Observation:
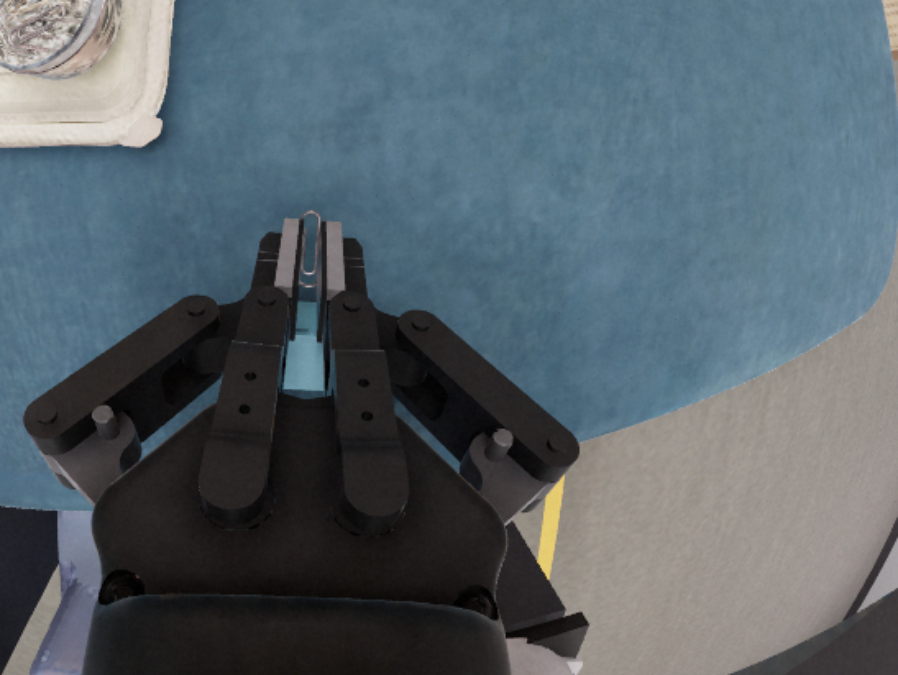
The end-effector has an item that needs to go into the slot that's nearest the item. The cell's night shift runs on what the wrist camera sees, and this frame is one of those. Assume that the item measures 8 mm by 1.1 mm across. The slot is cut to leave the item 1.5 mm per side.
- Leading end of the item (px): (307, 287)
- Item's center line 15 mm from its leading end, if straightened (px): (310, 246)
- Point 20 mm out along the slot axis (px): (308, 279)
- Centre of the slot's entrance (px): (304, 330)
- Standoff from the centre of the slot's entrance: 18.0 mm
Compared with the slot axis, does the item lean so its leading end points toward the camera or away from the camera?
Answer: Away
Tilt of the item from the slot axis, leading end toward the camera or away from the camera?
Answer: Away
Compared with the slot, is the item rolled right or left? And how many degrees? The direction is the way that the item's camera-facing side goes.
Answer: Hard to tell from this view: probably between 10.0° left and 25.0° right. I'd look again from closer, or from another side.
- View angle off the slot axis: 70.8°
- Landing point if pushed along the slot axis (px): (304, 334)
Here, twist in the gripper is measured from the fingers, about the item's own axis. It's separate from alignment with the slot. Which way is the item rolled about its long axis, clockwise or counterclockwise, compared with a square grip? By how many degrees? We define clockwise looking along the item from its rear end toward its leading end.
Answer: Hard to tell from this view: probably between 5.0° clockwise and 30.0° counterclockwise. A closer look or another angle would help.
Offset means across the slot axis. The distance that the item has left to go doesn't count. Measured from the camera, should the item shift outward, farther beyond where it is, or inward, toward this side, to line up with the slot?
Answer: Outward
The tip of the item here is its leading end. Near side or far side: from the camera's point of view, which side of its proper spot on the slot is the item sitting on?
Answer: Near side
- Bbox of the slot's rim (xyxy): [290, 328, 319, 332]
